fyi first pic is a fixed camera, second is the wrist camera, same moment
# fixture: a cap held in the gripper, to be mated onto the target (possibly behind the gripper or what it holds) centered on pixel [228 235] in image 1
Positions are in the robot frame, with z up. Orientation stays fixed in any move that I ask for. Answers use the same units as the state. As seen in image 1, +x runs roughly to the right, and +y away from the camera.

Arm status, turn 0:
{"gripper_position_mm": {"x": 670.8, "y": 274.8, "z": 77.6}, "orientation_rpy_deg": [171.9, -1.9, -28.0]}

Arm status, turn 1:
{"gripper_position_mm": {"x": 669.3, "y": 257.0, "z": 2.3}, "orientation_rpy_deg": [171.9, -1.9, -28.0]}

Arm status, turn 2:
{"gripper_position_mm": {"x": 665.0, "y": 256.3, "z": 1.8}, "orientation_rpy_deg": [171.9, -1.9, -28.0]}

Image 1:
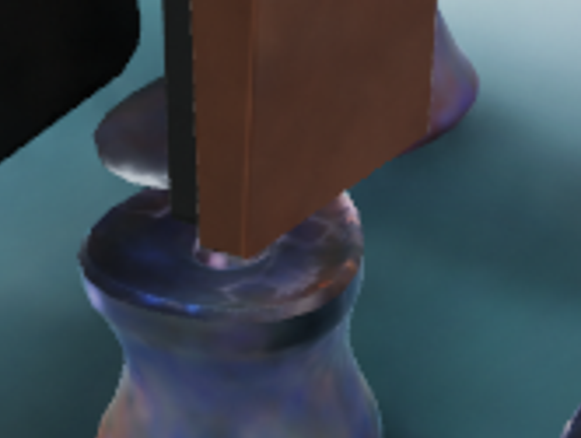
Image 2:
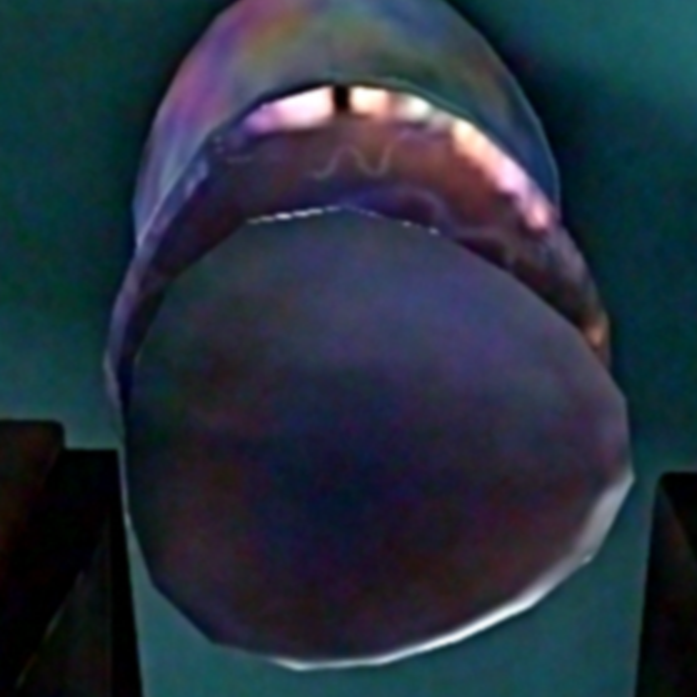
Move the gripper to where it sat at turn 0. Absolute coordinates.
{"x": 670.8, "y": 274.8, "z": 77.6}

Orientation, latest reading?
[171.9, -1.9, -28.0]
